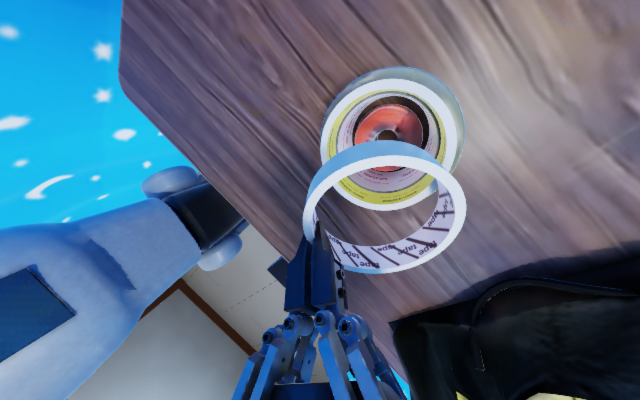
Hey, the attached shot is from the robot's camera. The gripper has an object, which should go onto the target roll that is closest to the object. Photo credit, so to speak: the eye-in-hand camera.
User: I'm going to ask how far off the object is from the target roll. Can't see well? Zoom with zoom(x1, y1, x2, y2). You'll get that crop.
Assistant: zoom(170, 0, 540, 370)
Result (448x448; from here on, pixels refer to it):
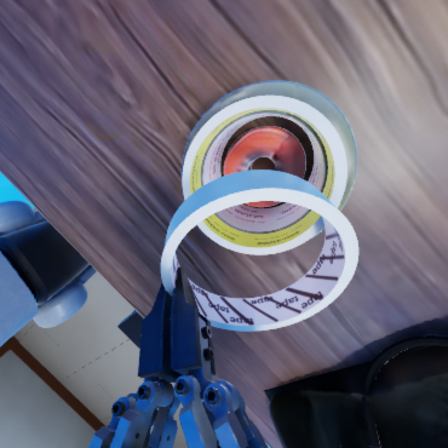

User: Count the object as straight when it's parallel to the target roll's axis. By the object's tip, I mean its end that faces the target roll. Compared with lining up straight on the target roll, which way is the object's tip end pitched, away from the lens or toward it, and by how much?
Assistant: Toward the lens, 6°

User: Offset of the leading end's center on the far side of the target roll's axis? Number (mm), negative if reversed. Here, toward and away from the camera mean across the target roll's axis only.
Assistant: 31.6

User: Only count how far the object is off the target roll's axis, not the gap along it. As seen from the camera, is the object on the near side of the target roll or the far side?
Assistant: far

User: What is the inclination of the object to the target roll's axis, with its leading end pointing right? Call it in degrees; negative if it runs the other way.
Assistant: -19

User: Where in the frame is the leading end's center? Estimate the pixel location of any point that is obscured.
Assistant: (246, 250)

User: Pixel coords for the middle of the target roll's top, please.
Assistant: (254, 186)

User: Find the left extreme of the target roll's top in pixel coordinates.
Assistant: (182, 166)

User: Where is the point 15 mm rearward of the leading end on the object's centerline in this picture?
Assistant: (250, 267)

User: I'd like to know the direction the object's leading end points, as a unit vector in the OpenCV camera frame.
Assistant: [0.07, -0.59, 0.81]

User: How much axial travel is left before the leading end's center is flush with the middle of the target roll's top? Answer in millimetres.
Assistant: Hard to tell from nearly end-on: probably 9 to 26 mm. A look from the side would help.

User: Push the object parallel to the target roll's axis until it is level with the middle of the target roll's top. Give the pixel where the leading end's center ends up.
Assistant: (251, 235)

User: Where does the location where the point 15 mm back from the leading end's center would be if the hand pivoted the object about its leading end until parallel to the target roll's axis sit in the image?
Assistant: (242, 262)
